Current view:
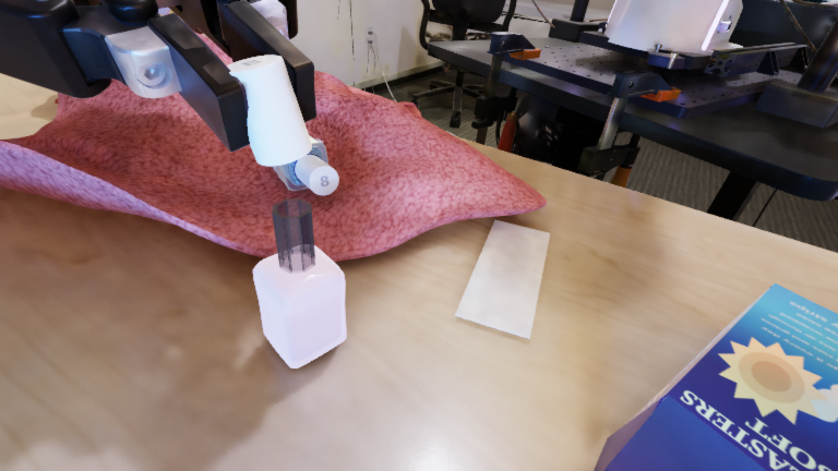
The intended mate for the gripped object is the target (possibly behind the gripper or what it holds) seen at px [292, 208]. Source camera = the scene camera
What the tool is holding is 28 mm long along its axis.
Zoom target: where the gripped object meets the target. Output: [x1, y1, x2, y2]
[130, 0, 390, 260]
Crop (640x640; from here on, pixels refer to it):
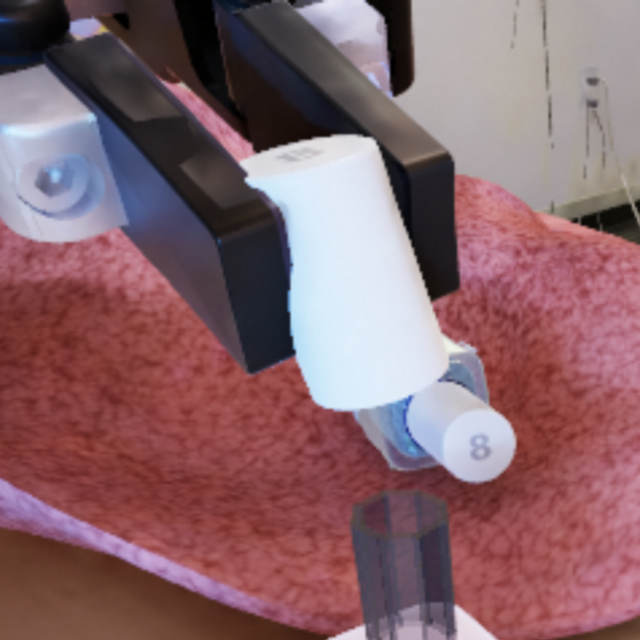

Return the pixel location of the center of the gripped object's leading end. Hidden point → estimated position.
(382, 377)

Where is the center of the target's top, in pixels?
(399, 513)

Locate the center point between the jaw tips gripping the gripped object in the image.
(351, 264)

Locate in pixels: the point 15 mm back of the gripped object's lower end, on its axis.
(339, 263)

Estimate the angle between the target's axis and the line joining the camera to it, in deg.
59

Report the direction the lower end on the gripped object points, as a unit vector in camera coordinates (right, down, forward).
[0.14, 0.79, 0.60]

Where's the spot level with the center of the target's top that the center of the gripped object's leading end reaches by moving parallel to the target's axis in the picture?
(395, 503)

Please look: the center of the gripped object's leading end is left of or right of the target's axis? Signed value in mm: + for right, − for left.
0

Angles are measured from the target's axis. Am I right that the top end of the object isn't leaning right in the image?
Yes

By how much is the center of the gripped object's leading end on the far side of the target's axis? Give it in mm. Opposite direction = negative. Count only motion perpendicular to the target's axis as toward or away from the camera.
3

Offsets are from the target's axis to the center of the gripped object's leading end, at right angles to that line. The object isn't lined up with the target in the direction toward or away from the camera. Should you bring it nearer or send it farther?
Nearer
